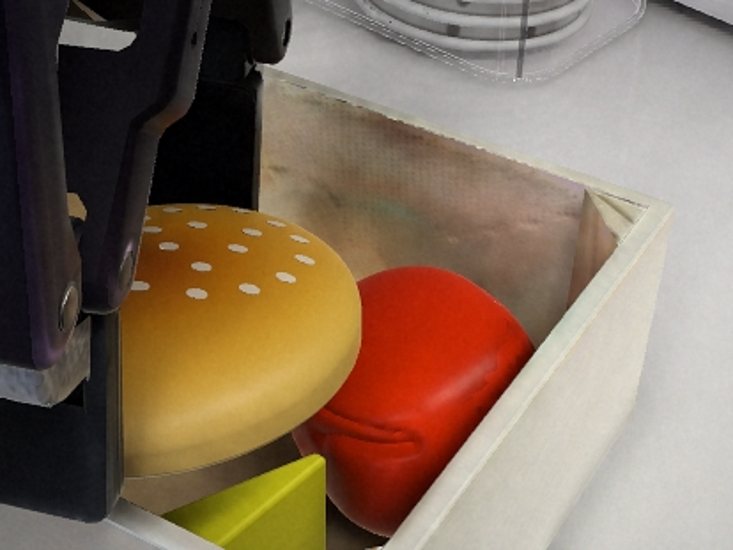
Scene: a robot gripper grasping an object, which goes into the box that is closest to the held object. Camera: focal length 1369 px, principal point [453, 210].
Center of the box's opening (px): [242, 257]
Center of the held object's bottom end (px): [160, 355]
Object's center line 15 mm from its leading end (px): [148, 279]
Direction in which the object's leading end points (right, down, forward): [0.03, 0.88, 0.48]
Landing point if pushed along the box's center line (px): [164, 400]
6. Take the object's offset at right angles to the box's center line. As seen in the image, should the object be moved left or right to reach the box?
Right
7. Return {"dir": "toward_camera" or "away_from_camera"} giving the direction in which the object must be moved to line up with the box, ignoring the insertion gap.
{"dir": "away_from_camera"}
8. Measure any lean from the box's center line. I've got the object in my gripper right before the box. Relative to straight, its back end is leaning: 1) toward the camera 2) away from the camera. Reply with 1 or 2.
2
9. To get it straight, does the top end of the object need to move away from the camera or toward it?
Toward
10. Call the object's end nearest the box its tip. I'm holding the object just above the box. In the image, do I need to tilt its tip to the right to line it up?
No
